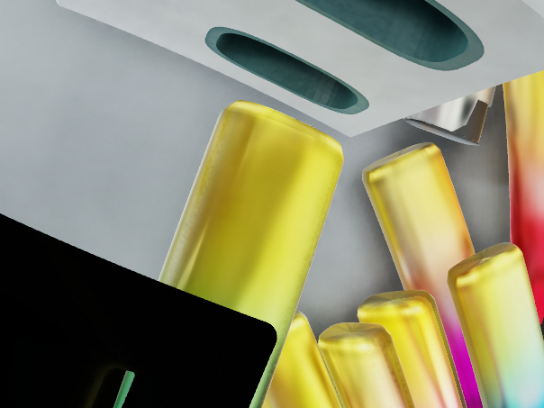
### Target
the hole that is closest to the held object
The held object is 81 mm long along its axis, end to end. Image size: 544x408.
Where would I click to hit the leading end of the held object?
(286, 125)
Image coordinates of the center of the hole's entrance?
(286, 72)
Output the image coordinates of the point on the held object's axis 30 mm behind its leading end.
(225, 301)
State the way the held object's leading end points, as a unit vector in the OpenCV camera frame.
[0.33, -0.94, 0.04]
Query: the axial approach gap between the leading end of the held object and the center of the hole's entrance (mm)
8.0 mm
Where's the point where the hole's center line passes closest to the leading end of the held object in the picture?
(267, 114)
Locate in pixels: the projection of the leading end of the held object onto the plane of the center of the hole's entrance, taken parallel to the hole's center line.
(304, 83)
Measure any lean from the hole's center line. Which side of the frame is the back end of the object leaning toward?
Right
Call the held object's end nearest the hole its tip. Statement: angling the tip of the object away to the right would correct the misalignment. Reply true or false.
true
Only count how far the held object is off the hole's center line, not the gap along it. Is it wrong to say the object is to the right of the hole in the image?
No
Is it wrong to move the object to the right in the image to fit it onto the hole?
Yes
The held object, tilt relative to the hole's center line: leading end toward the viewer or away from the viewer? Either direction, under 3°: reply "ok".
away
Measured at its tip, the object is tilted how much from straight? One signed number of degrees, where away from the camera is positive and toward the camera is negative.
+7°
